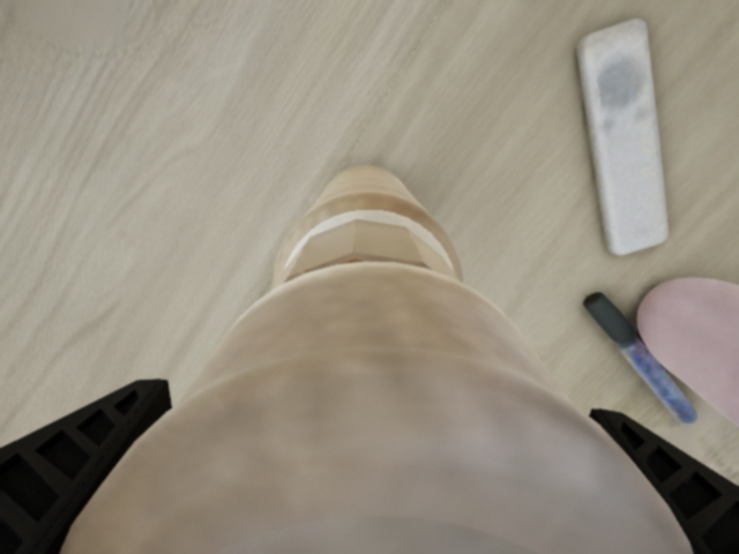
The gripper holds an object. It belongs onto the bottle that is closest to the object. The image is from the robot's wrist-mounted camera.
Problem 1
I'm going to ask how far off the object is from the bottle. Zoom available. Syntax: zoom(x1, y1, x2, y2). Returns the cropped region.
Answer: zoom(200, 94, 660, 554)
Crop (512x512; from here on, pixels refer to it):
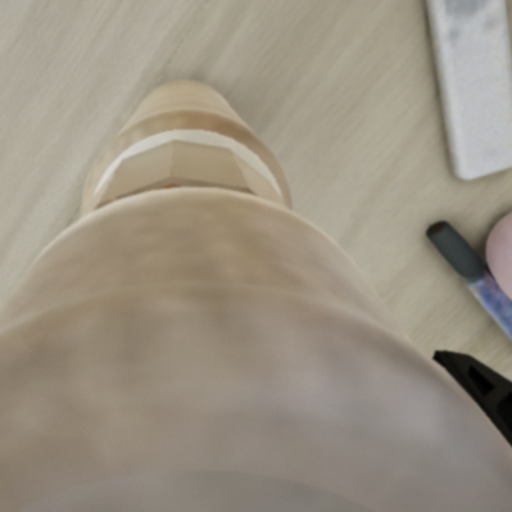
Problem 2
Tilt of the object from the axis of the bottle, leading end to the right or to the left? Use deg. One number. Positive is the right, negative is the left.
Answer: 1
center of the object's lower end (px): (192, 363)
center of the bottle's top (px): (186, 311)
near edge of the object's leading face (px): (188, 184)
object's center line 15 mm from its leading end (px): (193, 429)
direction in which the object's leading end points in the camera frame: [0.00, -0.30, 0.95]
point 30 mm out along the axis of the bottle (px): (188, 417)
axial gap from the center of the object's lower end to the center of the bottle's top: 17.3 mm
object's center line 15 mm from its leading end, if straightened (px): (195, 429)
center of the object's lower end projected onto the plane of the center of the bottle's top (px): (191, 311)
